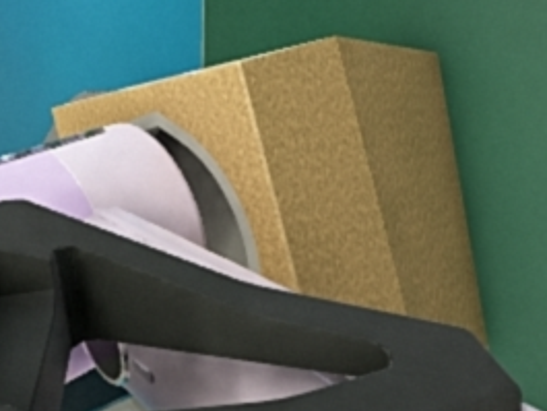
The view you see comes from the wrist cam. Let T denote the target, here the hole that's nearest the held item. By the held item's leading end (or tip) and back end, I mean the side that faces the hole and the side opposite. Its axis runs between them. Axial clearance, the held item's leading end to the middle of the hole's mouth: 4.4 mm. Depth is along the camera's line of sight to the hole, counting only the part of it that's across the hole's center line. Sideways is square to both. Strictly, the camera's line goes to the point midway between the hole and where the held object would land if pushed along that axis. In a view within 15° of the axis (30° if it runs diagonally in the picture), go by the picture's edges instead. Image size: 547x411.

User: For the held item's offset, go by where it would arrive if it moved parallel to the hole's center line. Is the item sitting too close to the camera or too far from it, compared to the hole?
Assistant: Too far
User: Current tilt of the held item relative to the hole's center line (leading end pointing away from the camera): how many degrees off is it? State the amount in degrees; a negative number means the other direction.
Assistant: -2
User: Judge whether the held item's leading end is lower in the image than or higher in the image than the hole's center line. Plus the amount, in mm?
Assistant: 8.2 mm higher
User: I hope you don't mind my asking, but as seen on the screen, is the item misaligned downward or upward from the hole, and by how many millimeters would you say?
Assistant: Upward, 8.2 mm
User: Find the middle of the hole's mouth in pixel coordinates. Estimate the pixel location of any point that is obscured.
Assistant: (172, 235)
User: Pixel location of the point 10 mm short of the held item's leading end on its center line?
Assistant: (120, 229)
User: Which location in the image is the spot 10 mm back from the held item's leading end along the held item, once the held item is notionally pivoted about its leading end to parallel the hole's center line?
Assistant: (121, 229)
